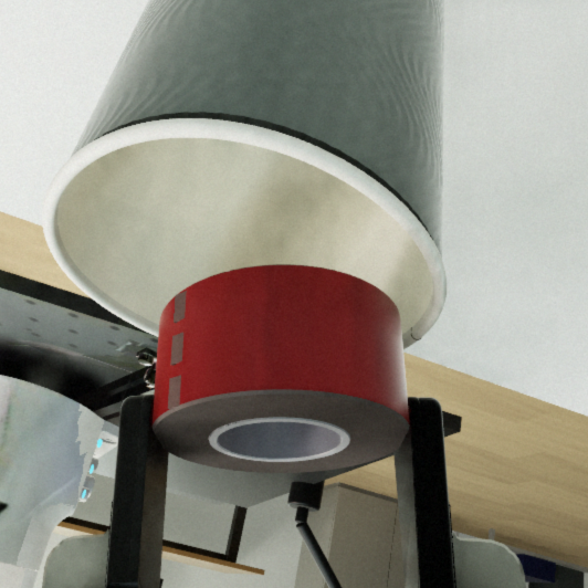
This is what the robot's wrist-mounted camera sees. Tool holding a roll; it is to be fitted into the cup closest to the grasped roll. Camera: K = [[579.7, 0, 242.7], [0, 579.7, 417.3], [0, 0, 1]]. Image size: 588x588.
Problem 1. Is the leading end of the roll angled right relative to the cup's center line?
no

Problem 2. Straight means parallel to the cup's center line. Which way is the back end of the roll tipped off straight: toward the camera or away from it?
The back end is tipped toward the camera.

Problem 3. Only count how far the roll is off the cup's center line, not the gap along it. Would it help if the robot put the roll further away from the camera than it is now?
No
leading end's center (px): (277, 332)
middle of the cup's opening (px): (239, 283)
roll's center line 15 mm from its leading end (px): (277, 395)
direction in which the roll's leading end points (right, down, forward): [0.02, -0.94, 0.34]
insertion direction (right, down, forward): [0.20, -0.93, 0.31]
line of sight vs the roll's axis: 62 degrees
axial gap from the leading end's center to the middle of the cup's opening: 9 mm
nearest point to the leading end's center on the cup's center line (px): (231, 317)
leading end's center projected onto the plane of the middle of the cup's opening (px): (284, 298)
